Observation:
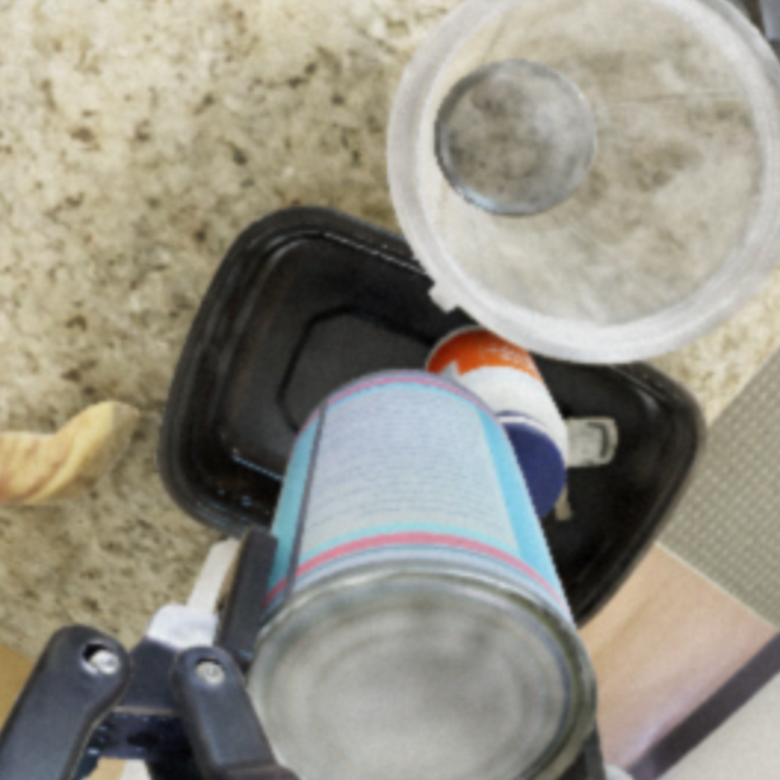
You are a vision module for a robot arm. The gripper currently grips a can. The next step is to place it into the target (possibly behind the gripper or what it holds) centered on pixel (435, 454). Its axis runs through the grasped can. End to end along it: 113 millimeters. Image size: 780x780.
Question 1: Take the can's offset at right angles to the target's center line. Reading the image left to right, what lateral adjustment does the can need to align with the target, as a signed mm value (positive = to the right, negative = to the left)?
+12.9 mm

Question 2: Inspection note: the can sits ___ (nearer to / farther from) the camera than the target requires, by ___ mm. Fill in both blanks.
Nearer to, 28.0 mm
